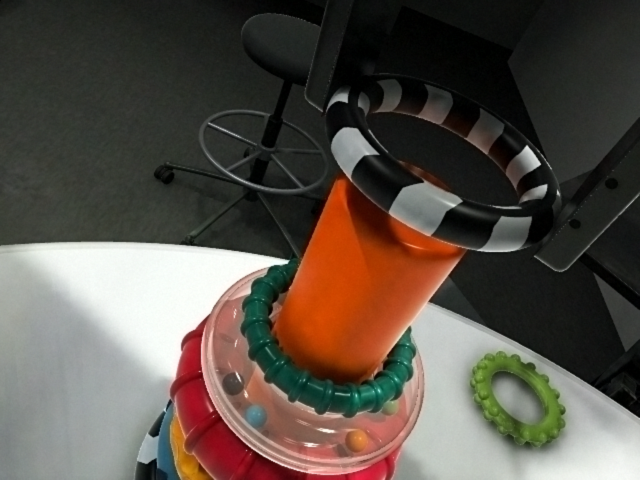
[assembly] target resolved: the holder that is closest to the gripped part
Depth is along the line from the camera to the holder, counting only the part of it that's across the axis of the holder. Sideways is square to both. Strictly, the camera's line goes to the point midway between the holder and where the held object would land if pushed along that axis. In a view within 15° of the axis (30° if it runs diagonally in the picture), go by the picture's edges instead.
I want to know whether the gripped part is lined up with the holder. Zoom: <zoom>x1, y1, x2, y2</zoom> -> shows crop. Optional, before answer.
<zoom>310, 50, 600, 340</zoom>
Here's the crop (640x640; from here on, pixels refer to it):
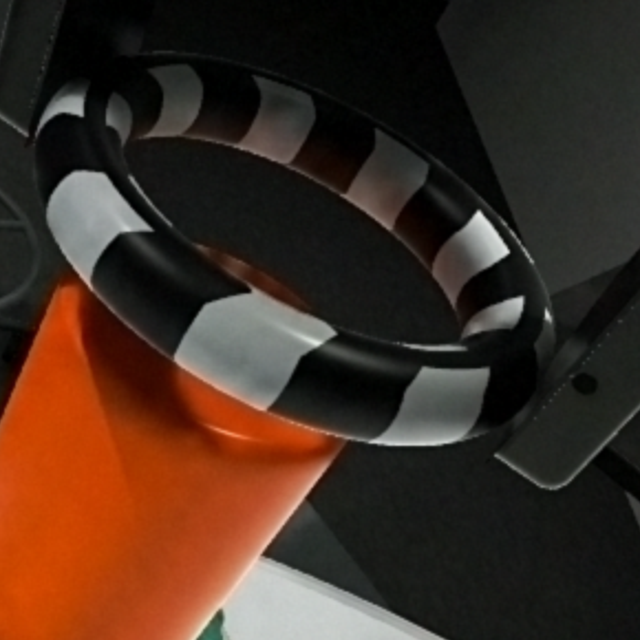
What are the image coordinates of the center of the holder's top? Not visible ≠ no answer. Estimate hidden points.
(221, 326)
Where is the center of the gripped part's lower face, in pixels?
(275, 267)
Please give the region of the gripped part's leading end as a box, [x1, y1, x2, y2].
[35, 121, 506, 455]
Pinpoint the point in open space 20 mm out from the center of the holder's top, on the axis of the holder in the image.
(298, 192)
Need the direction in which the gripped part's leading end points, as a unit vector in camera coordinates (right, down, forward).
[-0.33, 0.69, 0.64]
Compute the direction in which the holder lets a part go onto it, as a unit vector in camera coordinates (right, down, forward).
[-0.33, 0.70, 0.64]
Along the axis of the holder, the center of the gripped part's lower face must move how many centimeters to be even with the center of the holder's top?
1.31 cm
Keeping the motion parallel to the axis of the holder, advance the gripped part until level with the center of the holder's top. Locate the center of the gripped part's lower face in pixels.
(224, 353)
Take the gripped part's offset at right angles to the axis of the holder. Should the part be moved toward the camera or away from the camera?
away from the camera
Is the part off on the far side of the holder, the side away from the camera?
No
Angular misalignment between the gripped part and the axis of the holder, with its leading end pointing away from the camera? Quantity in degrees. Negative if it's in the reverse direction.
0
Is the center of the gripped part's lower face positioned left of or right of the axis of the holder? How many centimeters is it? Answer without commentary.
Right, 0.20 cm
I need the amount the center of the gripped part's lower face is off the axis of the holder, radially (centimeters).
0.54 cm
